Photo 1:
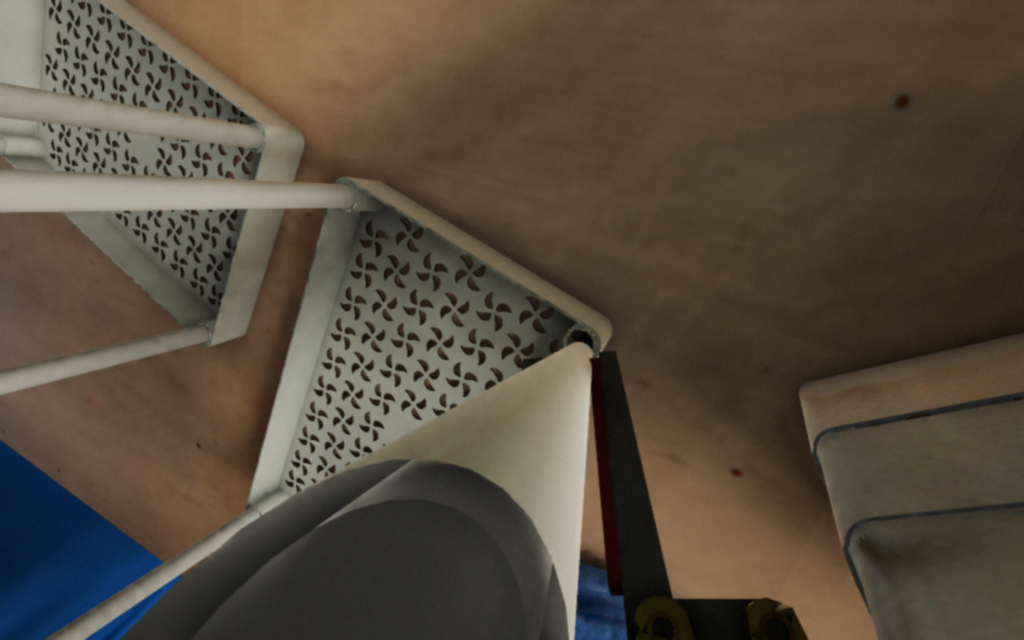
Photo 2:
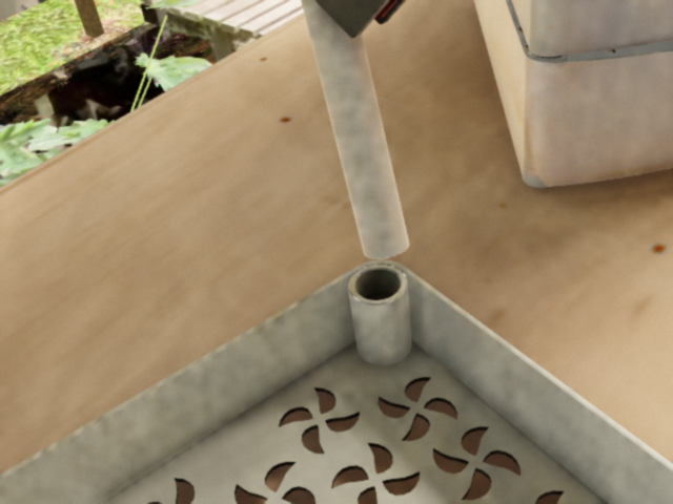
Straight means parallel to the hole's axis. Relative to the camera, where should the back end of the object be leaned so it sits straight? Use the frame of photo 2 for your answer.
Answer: Toward the camera

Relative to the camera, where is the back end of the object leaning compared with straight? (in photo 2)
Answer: Away from the camera

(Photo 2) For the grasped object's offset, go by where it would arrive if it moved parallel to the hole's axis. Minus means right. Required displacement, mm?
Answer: 3.4 mm

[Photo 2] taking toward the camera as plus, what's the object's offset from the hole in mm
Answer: -1.3 mm

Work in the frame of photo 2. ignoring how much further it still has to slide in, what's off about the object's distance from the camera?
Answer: it's too far

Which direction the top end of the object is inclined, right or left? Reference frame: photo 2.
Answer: It is inclined to the left.
